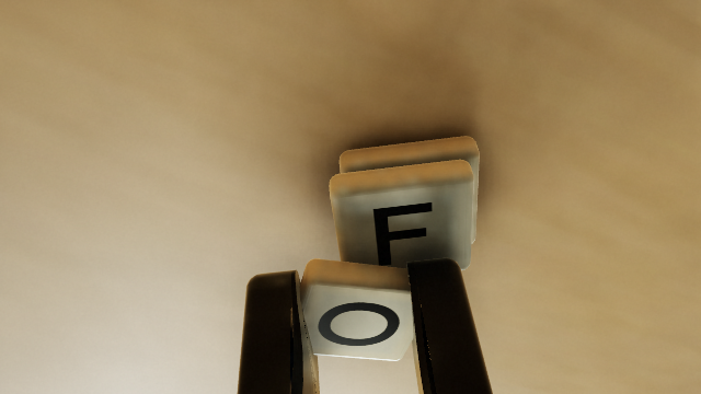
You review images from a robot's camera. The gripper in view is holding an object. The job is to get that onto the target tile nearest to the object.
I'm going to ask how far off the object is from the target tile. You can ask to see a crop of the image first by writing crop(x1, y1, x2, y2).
crop(170, 14, 550, 394)
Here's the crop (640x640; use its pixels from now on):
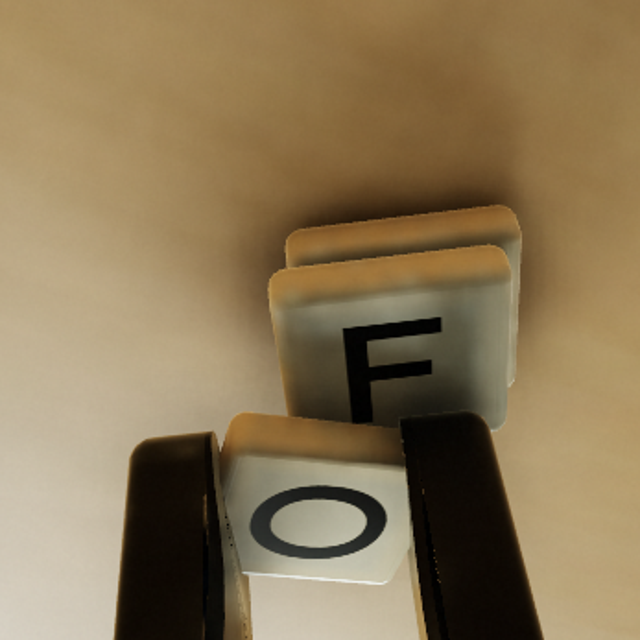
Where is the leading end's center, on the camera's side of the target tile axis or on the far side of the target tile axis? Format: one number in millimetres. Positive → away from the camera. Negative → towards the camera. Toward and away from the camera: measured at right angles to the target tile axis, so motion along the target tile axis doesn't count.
12
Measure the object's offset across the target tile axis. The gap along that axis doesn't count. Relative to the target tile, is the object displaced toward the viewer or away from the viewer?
Away from the viewer
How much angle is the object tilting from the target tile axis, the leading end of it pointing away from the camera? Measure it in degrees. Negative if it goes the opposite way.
-3
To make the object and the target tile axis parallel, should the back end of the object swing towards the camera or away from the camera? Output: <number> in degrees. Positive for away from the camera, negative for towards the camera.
-3
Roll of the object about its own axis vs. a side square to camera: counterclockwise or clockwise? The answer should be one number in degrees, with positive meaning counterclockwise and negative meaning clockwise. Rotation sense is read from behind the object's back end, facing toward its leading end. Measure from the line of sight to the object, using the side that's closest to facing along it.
-18
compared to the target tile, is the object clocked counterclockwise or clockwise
clockwise
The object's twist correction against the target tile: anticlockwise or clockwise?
The twist correction is anticlockwise.
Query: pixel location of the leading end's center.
[315, 484]
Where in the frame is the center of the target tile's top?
[396, 372]
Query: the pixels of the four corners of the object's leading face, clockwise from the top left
[232, 403], [451, 429], [385, 552], [191, 535]
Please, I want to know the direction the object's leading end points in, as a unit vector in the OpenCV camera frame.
[-0.06, -0.70, 0.72]
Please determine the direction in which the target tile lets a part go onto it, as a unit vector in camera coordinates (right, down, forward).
[-0.07, -0.66, 0.75]
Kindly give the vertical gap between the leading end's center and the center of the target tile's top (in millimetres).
1
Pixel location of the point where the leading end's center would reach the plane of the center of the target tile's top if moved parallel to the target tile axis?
[314, 476]
